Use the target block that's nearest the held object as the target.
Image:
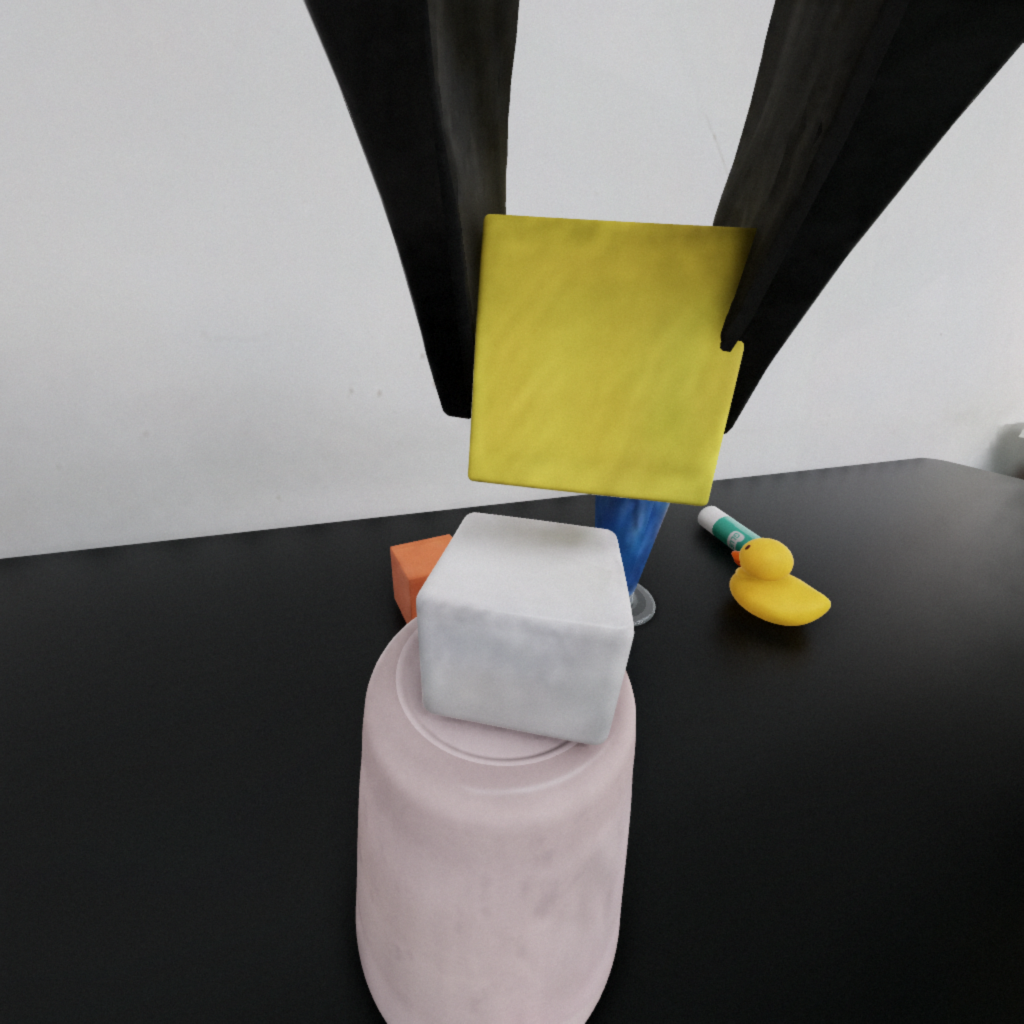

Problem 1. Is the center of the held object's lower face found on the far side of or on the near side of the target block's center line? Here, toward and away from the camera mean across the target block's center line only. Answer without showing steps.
Far side

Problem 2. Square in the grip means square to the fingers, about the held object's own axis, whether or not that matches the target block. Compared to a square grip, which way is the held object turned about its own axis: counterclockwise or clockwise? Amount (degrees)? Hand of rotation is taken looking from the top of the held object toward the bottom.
Counterclockwise, 1°

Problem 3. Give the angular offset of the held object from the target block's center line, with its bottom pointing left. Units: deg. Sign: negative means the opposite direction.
+1

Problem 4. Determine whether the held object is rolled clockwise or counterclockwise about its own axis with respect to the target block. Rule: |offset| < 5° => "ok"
ok

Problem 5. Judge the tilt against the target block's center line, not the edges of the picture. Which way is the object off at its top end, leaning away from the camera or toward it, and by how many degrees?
Away from the camera, 11°

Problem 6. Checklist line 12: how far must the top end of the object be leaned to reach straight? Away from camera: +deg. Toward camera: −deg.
-11°
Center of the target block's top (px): [533, 553]
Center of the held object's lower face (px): [579, 477]
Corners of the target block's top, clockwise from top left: [468, 507], [617, 525], [635, 626], [413, 593]
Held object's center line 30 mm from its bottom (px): [604, 296]
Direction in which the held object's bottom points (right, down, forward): [-0.10, 0.96, 0.25]
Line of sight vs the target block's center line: 59°
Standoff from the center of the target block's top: 12.8 mm
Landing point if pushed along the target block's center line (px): [571, 538]
